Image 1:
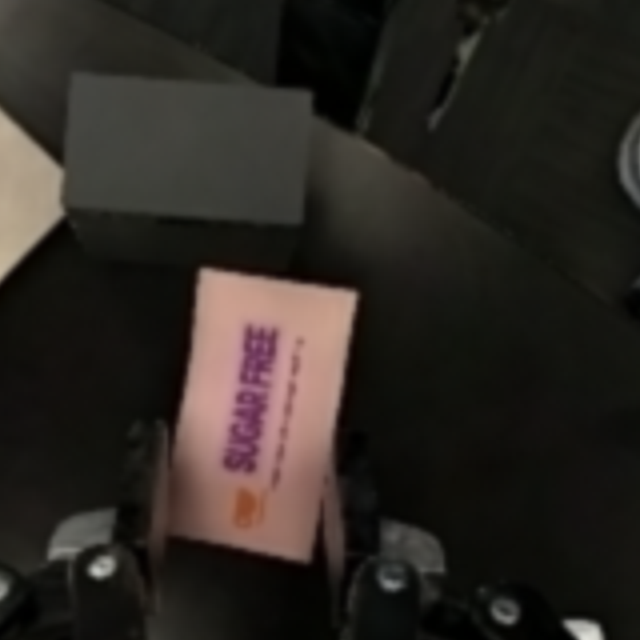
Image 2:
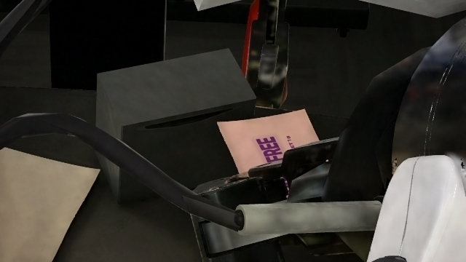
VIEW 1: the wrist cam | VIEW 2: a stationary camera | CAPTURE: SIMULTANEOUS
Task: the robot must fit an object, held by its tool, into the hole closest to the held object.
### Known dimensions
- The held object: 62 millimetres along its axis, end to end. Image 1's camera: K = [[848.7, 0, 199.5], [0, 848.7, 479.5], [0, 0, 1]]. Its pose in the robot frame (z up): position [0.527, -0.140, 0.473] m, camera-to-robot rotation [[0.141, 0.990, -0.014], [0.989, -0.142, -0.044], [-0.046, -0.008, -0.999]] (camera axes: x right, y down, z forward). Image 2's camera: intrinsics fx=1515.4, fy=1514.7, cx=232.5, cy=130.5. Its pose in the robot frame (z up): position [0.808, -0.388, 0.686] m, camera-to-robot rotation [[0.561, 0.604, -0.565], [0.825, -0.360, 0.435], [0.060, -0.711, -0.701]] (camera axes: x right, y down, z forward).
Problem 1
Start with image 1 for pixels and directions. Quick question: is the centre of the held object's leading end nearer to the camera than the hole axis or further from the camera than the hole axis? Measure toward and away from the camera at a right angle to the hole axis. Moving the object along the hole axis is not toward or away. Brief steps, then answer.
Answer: Image 1: leading end at x=278, y=279, hole at x=179, y=222
Image 2: leading end at x=260, y=116, hole at x=189, y=120
Let g be the gap along the axis, d the offset away from image 1's camera, and s the offset to the right in image 1
s ≈ 23.7 mm
In image 1 it looks 10.1 mm out along the axis: 0.96 g + 0.29 d - 0.02 s = 10.1
In image 2 it looks 25.1 mm across the axis (right is positive): -0.4 d + 0.92 s = 25.1
Solving: g = 13.5 mm, d = -8.2 mm
Final answer: nearer

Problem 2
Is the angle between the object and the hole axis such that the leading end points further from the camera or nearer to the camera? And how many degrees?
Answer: 1 degree nearer

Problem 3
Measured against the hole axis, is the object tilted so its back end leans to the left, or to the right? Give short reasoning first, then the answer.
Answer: Leading end at x=278, y=279
50 mm back along its center line: x=243, y=499
If it were straight, that would be at x=259, y=501
The difference has a component of 15.9 px to the left
At about 4.46 px/mm, that's 15.9 / 4.46 = 3.6 mm
Its back end leans asin(3.6 / 50) = 4° that way, so its leading end points to the right
Final answer: left
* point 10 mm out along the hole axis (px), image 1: x=176, y=264
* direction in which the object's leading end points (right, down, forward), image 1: [0.16, -0.99, -0.02]
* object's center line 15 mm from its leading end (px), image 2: x=272, y=143
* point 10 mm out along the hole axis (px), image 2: x=197, y=137
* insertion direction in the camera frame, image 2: [-0.36, -0.67, 0.65]
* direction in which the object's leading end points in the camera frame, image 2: [-0.29, -0.69, 0.66]
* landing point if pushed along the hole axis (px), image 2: x=247, y=93
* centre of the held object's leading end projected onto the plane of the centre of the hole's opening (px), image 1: x=283, y=219
